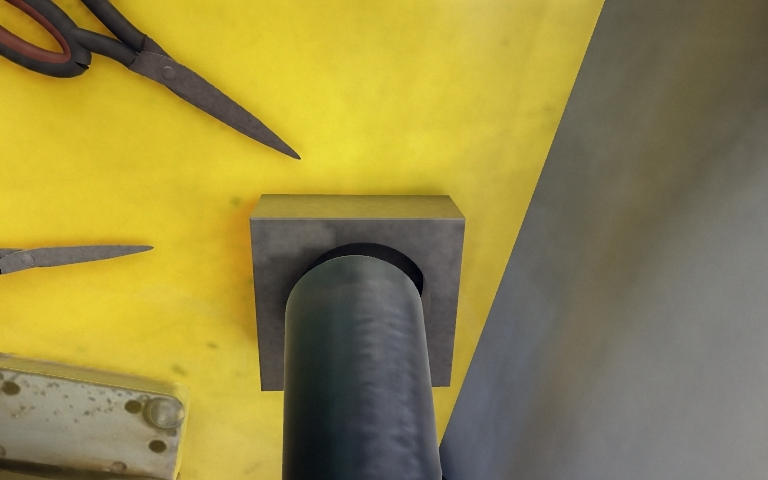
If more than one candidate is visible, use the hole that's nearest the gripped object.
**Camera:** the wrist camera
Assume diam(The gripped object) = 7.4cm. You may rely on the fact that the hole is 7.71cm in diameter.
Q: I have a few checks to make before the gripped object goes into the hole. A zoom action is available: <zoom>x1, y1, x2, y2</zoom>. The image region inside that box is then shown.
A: <zoom>200, 80, 600, 480</zoom>
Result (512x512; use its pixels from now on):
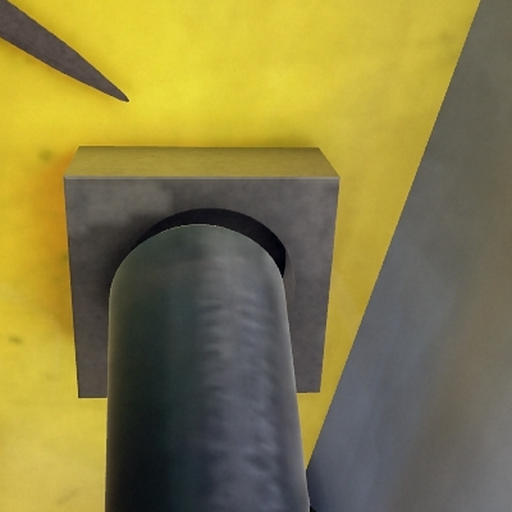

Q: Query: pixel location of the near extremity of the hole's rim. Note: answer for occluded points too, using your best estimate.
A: (202, 208)

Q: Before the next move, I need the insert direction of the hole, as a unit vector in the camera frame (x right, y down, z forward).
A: [-0.08, -0.36, 0.93]

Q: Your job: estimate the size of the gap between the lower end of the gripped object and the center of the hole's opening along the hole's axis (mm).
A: 5 mm

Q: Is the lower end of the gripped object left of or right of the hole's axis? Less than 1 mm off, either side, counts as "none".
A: Left

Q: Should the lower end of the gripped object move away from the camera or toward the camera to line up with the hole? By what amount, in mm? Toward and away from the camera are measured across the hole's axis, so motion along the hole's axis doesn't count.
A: Away, 1 mm

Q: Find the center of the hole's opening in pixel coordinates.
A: (208, 290)

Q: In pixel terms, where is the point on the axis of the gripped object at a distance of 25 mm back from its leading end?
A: (199, 331)

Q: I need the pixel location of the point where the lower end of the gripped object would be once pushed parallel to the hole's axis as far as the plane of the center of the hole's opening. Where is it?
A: (197, 290)

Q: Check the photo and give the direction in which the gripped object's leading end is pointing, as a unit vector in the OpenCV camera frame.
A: [-0.08, -0.44, 0.90]

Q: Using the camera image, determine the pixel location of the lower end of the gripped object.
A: (197, 295)

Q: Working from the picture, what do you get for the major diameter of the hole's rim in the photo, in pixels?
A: 176 px

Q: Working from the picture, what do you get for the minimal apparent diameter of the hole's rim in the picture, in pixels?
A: 156 px

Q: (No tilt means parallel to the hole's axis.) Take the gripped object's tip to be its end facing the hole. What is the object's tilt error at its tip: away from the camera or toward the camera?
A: The tip is off by 5° toward the camera.

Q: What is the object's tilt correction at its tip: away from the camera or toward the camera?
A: The tip needs 5° away from the camera.
